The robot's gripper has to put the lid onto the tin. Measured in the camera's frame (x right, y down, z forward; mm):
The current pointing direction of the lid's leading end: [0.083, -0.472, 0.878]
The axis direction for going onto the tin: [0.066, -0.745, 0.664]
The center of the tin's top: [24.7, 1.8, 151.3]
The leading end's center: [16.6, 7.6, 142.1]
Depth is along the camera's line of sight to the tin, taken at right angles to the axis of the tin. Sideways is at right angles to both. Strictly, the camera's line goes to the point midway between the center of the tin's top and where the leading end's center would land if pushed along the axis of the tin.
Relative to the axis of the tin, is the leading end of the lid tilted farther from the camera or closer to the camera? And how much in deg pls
Farther, 20.0°

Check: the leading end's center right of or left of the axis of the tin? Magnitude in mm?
Left, 7.0 mm

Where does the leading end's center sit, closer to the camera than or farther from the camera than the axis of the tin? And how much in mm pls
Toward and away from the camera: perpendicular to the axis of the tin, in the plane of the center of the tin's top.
Closer, 3.9 mm

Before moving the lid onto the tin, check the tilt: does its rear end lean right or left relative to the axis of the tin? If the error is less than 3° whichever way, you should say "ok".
ok
